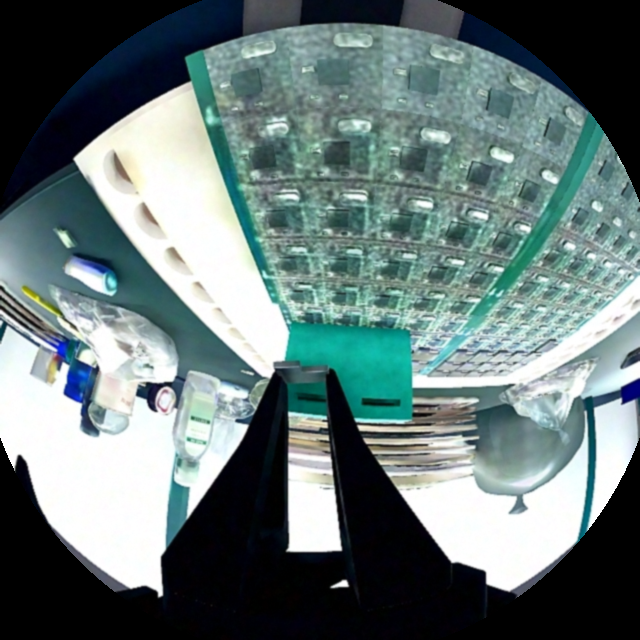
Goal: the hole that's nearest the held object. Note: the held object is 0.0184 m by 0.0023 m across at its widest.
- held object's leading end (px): (305, 380)
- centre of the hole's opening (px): (313, 397)
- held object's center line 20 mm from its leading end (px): (300, 363)
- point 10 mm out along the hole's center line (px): (311, 393)
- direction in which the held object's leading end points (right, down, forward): [0.02, 0.51, 0.86]
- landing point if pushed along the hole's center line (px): (310, 391)
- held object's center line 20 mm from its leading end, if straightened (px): (298, 365)
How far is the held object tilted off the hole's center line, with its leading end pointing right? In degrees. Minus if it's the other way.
-2
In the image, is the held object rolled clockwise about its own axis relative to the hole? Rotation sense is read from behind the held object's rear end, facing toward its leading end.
no
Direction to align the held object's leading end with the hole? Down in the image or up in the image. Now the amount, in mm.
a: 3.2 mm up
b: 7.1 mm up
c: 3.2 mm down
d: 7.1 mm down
c
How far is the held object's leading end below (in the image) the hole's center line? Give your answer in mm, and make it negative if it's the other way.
-3.2
